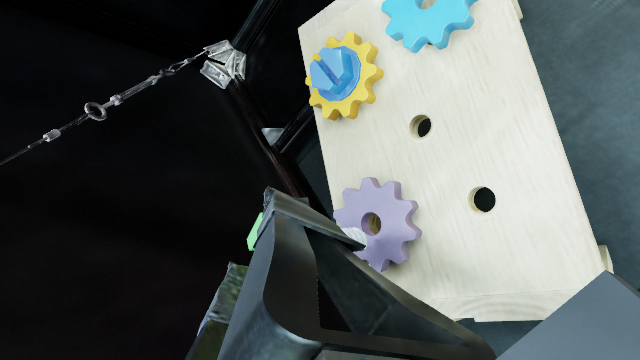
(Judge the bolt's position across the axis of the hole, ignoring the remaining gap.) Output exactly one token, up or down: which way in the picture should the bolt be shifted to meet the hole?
up
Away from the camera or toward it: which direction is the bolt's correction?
Away from the camera.
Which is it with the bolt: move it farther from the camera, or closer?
Move it farther from the camera, 5 mm.
